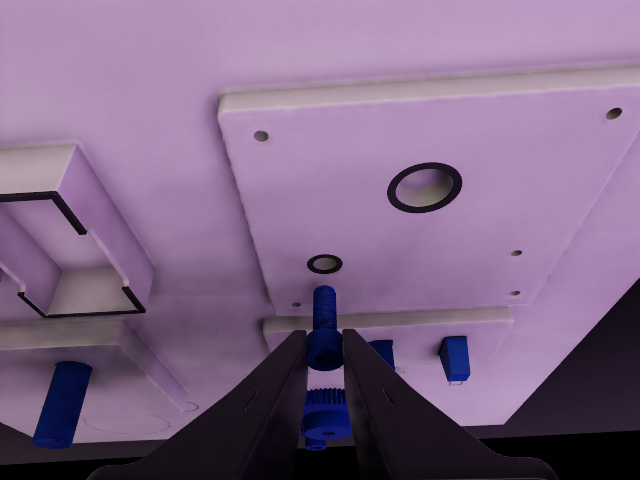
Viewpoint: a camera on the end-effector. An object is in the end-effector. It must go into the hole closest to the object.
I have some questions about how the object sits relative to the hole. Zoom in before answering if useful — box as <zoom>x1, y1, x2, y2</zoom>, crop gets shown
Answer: <zoom>210, 220, 390, 400</zoom>
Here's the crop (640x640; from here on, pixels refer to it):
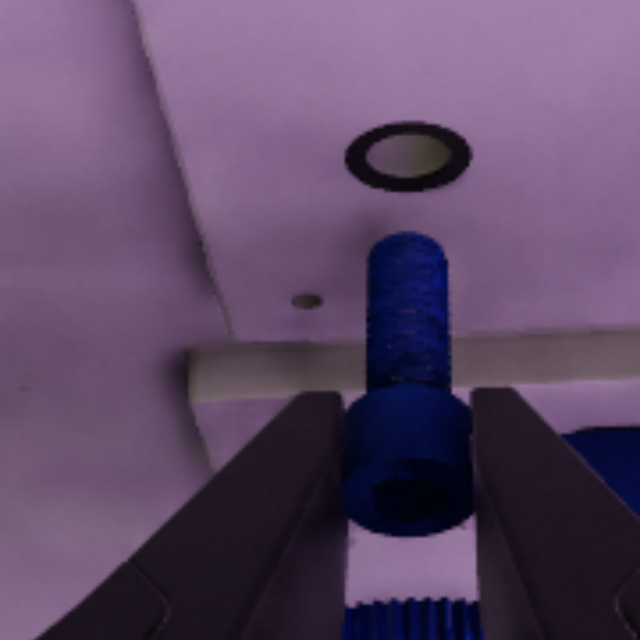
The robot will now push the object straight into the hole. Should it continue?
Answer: No. Tilt the object's back end 12° away from the camera, pivoting on its leading end. Move the object 3 mm toward the camera. Then push it straight in.
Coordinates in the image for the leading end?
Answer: (407, 259)
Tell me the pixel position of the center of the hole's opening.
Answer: (408, 158)
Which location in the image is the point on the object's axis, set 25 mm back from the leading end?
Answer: (408, 467)
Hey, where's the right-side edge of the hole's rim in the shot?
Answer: (451, 156)
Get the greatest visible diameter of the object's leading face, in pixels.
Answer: 81 px
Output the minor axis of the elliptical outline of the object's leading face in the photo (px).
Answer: 54 px
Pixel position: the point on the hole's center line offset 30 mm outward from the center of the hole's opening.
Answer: (419, 429)
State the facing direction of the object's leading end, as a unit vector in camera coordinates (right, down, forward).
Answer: [0.00, -0.66, 0.75]
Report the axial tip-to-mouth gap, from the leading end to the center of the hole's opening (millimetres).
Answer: 10 mm
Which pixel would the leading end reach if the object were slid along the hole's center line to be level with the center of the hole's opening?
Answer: (404, 177)
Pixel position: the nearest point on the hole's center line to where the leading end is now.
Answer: (411, 241)
